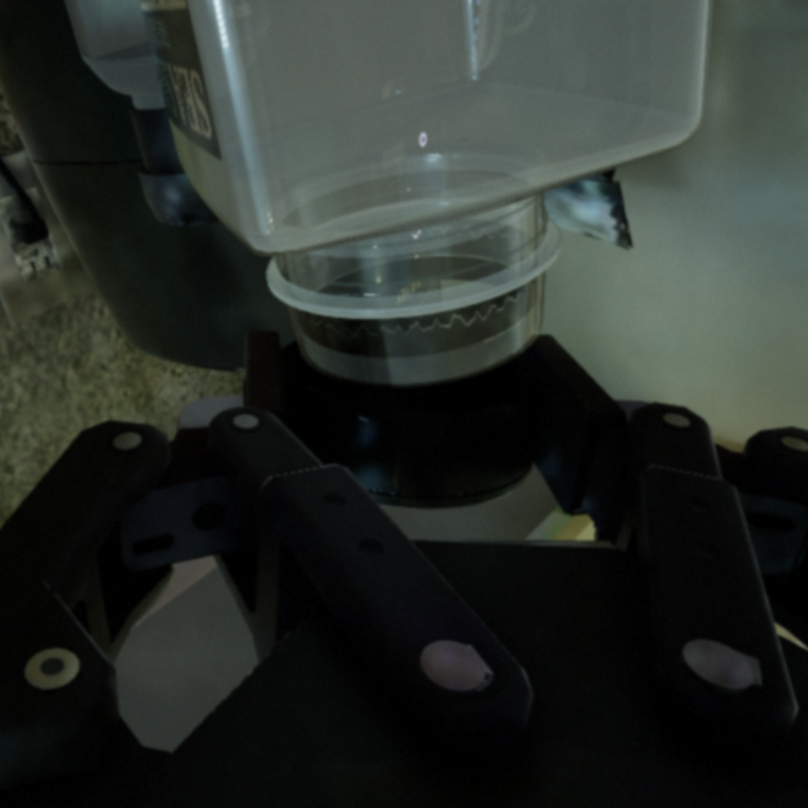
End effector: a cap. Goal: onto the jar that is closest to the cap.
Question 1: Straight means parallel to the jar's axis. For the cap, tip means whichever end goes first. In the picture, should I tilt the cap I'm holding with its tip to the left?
Yes

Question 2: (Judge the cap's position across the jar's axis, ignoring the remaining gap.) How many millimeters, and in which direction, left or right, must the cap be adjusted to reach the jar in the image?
2.8 mm, right

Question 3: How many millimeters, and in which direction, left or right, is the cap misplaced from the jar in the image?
2.8 mm, left

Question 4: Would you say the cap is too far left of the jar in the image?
Yes

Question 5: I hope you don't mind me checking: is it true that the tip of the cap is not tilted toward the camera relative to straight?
Yes

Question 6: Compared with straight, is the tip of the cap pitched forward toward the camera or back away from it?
The tip is pitched back away from the camera.
